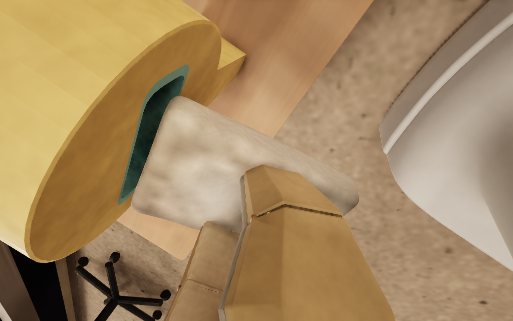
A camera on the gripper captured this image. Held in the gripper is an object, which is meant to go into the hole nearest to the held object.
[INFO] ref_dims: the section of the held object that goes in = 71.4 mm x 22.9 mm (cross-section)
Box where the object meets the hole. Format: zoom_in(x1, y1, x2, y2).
zoom_in(0, 10, 300, 310)
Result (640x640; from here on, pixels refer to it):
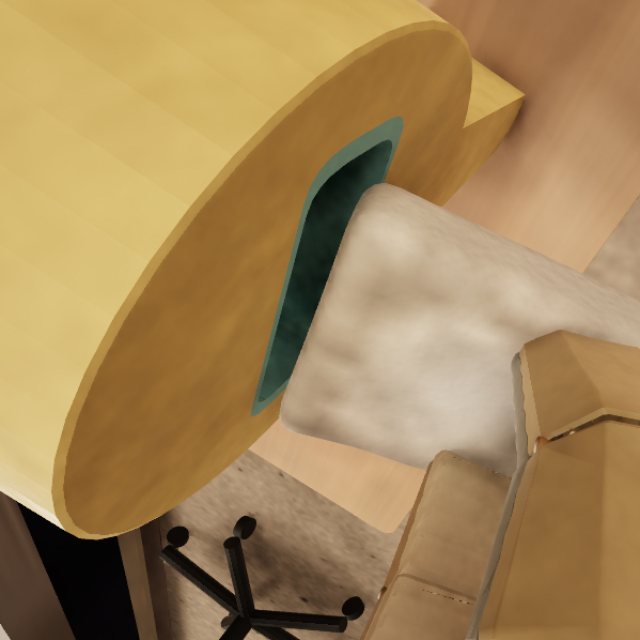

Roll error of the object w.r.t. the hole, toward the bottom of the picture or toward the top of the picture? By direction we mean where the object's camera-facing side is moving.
Up

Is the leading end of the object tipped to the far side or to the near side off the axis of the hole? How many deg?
Near side, 13.4°

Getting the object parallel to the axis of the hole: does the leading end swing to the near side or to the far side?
Far side

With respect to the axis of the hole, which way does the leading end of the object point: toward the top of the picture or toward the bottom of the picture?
Down

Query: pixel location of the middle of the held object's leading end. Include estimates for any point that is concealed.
[315, 311]

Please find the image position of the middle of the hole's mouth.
[318, 286]

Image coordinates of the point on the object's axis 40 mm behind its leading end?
[474, 368]

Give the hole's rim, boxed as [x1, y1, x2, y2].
[252, 129, 400, 413]

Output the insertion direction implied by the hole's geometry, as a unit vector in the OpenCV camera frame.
[-0.83, -0.56, -0.06]

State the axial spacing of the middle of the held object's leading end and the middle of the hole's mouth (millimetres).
2.8 mm

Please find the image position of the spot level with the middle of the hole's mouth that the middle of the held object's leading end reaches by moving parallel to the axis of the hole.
[304, 304]
